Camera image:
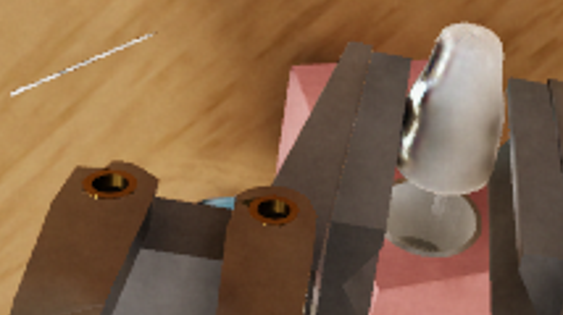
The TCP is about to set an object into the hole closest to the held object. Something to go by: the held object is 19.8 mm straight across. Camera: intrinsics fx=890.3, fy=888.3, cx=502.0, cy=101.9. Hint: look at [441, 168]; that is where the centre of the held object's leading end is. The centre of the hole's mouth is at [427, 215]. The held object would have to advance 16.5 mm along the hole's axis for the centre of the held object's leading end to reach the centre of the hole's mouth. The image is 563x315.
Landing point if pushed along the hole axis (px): [424, 225]
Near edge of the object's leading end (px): [432, 197]
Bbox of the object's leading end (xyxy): [392, 139, 489, 199]
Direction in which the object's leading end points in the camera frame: [-0.24, 0.83, 0.50]
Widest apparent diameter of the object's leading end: 99 px
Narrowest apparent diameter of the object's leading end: 57 px
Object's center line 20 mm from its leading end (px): [463, 82]
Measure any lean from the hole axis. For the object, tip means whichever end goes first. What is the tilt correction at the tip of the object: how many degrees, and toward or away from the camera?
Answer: 6° away from the camera
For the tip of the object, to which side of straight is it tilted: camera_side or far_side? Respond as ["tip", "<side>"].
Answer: ["tip", "camera_side"]
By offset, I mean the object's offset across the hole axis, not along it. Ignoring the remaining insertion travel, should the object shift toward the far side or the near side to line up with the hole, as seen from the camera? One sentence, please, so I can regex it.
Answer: It should shift toward the far side.
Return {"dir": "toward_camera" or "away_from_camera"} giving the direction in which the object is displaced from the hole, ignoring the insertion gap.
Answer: {"dir": "toward_camera"}
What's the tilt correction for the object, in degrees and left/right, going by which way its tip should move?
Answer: 2° left
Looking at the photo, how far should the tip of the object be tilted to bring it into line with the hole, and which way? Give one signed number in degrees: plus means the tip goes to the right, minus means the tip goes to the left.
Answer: -2°
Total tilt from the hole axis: 6°
